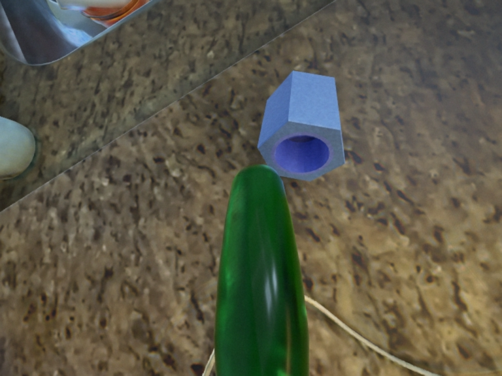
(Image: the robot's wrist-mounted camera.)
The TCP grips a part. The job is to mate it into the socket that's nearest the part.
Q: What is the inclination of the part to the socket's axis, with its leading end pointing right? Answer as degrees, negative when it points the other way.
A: -10

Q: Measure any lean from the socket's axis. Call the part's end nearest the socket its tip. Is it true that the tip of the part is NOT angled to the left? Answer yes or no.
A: no

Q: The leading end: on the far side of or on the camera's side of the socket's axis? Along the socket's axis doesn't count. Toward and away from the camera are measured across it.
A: Camera's side

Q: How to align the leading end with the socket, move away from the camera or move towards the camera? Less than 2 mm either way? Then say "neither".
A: Away

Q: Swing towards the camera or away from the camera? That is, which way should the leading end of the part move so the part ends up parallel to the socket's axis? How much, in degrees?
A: 1 deg away
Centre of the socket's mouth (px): (301, 156)
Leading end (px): (256, 174)
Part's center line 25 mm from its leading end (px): (258, 237)
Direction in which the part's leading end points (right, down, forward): [-0.01, -0.84, 0.55]
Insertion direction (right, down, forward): [0.16, -0.82, 0.54]
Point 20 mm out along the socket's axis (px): (299, 192)
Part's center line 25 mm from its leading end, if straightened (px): (244, 236)
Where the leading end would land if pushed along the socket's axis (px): (263, 140)
